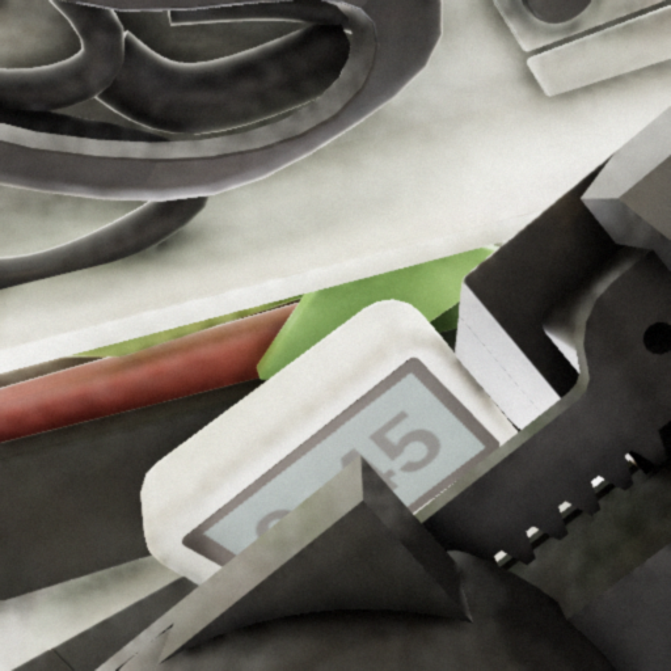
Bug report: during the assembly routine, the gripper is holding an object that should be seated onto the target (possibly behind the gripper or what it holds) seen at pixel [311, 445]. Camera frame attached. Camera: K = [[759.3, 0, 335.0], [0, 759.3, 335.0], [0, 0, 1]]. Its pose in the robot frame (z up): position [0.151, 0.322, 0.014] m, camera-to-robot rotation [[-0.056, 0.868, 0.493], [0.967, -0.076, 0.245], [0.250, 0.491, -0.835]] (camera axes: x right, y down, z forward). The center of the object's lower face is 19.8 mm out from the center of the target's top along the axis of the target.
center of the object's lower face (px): x=329, y=448
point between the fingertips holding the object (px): x=350, y=471
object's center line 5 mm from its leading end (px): x=335, y=461
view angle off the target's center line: 40°
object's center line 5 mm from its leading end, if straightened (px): x=334, y=462
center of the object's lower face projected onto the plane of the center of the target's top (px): x=309, y=399
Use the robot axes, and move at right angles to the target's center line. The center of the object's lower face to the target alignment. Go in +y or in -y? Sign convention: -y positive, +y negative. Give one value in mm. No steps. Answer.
-1.1
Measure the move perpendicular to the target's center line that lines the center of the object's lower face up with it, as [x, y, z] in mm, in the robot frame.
[14.5, 1.1, 0.0]
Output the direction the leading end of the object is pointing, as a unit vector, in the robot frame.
[0.04, -0.02, -1.00]
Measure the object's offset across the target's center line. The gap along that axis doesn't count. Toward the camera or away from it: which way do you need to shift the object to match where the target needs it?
Away
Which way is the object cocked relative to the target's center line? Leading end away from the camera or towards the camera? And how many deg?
2° away
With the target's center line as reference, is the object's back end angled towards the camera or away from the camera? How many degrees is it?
2° towards
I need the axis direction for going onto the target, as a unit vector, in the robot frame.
[0.00, 0.00, -1.00]
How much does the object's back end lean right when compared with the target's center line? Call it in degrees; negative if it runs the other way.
2
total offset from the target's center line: 14.6 mm
